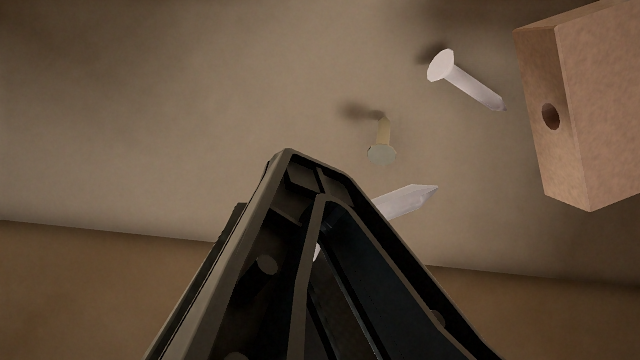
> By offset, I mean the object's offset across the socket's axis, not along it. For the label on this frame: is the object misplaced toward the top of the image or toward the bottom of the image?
Bottom

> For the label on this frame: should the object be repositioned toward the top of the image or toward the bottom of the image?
Top

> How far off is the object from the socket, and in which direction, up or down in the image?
4.8 mm down

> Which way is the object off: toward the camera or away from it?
Away from the camera, 2.5 mm.

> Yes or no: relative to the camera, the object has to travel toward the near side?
Yes
